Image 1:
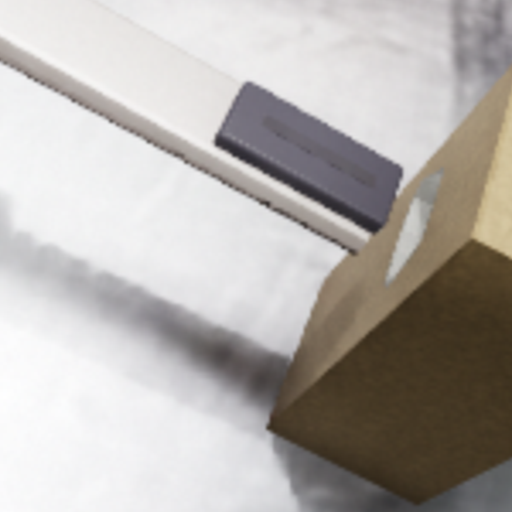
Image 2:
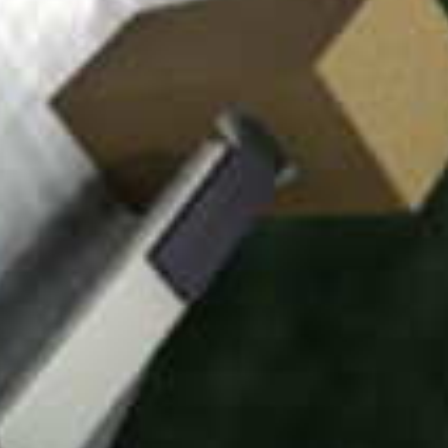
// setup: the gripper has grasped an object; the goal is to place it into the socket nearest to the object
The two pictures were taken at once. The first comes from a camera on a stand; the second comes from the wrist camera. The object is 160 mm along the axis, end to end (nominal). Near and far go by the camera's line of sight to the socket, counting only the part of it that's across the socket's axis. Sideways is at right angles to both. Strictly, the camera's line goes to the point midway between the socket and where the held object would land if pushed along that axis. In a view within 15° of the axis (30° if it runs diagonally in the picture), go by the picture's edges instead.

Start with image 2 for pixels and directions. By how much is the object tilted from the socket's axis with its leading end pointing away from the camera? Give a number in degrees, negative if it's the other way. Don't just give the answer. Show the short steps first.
If it were straight, the object would be seen about 60° from end-on
It's seen about 57° from end-on
Its tail end leans 60 - 57 = 3° toward the camera, so its leading end points away from the camera
Answer: +3

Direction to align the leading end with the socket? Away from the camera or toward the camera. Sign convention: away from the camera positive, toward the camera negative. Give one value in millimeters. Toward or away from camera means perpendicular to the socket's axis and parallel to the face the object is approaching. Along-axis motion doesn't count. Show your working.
Image 2: leading end at [240, 168], socket at [256, 147]
Image 1: leading end at [384, 207], socket at [415, 221]
Let g be the gap along the axis, d the offset away from image 2's camera, and s the offset to the right in image 2
s ≈ 0.2 mm
In image 2 it looks 4.6 mm out along the axis: 0.85 g + 0.52 d = 4.6
In image 1 it looks 0.4 mm across the axis (down is positive): 0.91 d + 0.41 s = 0.4
Solving: g = 5.2 mm, d = 0.3 mm
Answer: -0.3

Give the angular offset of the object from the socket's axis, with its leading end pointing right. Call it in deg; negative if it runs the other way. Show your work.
Leading end at [240, 168]
50 mm back along its center line: [82, 377]
If it were straight, that would be at [69, 373]
The difference has a component of 11.7 px right
At about 6.32 px/mm, that's 11.7 / 6.32 = 1.9 mm
Its tail end leans asin(1.9 / 50) = 2° that way, so its leading end points left
Answer: -2
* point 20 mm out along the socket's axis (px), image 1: [299, 160]
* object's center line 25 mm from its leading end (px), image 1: [241, 127]
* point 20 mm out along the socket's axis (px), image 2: [194, 223]
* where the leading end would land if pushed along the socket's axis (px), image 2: [256, 148]
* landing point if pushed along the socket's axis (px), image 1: [414, 223]

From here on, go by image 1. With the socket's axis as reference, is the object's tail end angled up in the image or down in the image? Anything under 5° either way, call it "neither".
neither

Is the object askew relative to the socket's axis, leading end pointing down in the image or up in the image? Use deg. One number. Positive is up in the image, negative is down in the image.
-2
